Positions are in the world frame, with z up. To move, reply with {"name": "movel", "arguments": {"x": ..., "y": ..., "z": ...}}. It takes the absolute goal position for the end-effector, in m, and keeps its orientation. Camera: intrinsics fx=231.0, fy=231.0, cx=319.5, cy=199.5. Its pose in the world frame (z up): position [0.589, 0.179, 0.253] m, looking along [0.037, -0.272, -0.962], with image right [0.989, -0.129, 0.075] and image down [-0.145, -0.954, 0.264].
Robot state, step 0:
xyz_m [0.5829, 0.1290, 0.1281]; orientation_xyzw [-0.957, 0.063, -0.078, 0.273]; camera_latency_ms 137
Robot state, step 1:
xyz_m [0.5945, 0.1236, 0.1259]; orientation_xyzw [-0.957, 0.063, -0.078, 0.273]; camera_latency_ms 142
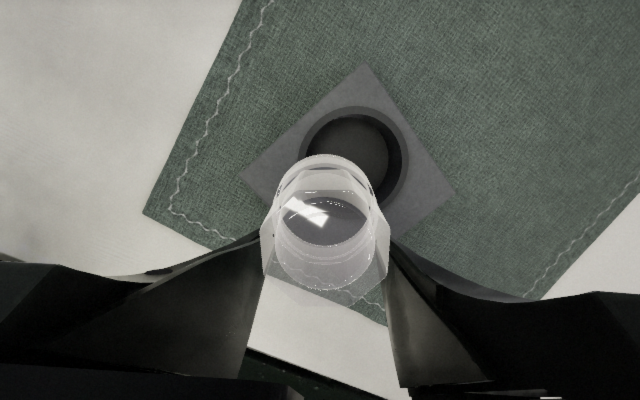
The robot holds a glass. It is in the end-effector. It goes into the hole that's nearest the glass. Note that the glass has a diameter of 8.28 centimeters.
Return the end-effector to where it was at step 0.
{"name": "movel", "arguments": {"x": 0.5829, "y": 0.1290, "z": 0.1281}}
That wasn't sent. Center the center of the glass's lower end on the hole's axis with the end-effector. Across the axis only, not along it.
{"name": "movel", "arguments": {"x": 0.6235, "y": 0.1508, "z": 0.1259}}
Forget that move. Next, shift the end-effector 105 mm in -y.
{"name": "movel", "arguments": {"x": 0.5945, "y": 0.0186, "z": 0.1259}}
